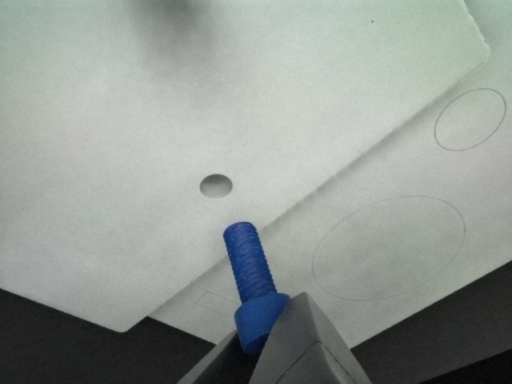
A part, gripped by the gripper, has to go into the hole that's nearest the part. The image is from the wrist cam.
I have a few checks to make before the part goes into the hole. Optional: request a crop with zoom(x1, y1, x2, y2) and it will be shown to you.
zoom(140, 90, 430, 380)
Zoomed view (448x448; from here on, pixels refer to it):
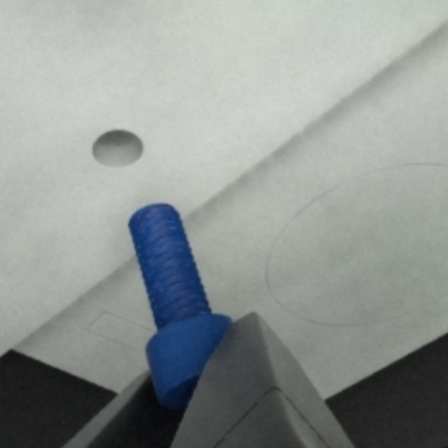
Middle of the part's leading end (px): (153, 218)
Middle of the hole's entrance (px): (117, 150)
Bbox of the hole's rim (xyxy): [93, 131, 142, 168]
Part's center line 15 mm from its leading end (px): (180, 302)
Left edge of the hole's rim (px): (92, 153)
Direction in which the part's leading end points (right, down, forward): [-0.28, -0.74, 0.61]
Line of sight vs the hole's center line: 40 deg
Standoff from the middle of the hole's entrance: 20.1 mm
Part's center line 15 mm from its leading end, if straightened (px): (164, 295)
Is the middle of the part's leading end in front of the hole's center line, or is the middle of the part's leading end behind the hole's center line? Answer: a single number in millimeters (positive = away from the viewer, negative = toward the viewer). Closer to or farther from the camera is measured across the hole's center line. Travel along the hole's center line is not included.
-2.2
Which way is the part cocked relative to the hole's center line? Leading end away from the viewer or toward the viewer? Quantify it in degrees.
Toward, 10 deg
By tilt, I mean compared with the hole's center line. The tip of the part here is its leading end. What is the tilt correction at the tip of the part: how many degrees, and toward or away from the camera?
10° away from the camera
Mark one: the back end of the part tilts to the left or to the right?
right
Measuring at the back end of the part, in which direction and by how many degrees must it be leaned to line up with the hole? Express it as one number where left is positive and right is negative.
+8°
